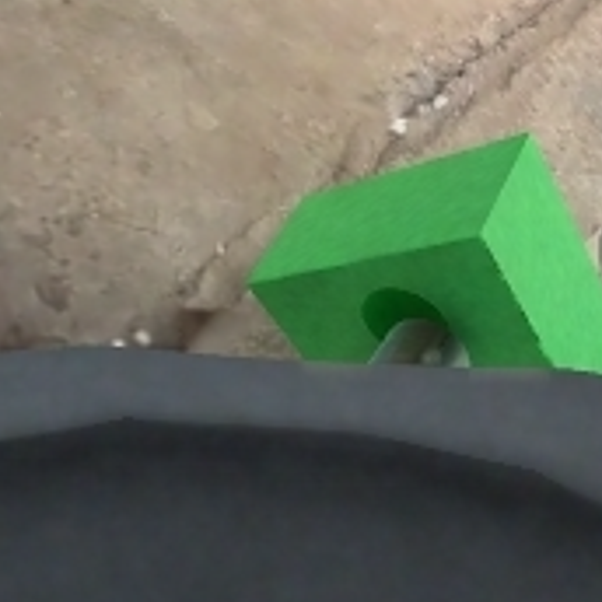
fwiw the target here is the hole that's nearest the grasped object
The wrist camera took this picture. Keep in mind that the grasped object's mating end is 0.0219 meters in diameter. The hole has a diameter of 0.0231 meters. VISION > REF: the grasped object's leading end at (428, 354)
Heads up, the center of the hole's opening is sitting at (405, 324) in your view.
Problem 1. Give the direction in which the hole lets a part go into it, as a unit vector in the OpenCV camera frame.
[0.41, -0.75, 0.51]
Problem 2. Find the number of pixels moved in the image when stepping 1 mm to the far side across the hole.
2.6
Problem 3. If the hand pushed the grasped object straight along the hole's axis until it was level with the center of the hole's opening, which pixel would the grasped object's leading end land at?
(432, 345)
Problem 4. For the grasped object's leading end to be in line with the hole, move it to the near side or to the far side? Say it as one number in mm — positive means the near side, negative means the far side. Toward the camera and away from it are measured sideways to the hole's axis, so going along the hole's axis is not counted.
2.7
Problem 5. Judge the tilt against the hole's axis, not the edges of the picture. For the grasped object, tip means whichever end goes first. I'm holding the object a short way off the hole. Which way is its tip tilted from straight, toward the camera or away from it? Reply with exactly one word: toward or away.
away
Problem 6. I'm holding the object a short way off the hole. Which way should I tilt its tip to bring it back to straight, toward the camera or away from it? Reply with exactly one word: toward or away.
toward
